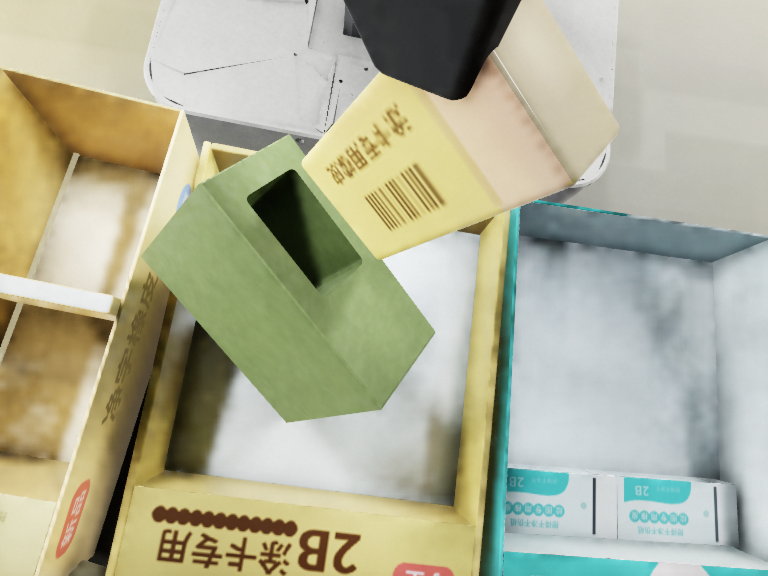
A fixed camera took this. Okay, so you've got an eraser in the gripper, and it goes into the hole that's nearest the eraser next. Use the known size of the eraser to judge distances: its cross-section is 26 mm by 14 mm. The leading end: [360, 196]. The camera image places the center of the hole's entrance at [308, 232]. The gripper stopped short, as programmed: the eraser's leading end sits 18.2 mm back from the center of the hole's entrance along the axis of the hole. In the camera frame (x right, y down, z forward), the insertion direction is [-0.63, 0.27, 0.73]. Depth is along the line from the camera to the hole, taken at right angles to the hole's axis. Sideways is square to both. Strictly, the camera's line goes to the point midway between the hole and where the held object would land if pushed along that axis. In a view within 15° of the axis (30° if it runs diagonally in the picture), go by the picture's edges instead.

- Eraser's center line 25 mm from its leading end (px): [423, 152]
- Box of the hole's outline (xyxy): [244, 167, 364, 300]
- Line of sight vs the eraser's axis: 30.9°
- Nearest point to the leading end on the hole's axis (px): [353, 201]
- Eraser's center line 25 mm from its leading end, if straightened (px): [444, 137]
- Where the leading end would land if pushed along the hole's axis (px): [315, 227]

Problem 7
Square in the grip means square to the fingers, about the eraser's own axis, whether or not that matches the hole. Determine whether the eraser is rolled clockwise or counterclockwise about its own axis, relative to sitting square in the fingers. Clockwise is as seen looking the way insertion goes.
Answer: Counterclockwise

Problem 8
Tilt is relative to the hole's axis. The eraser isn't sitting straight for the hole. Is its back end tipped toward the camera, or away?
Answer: Toward

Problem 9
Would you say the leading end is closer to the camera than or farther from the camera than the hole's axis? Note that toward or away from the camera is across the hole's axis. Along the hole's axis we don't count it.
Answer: Farther

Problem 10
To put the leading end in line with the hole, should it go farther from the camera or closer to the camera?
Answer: Closer

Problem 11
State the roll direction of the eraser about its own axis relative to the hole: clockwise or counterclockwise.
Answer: Counterclockwise

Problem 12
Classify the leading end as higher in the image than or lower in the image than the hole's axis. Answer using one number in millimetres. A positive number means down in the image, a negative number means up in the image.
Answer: 0.0
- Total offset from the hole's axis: 2.7 mm
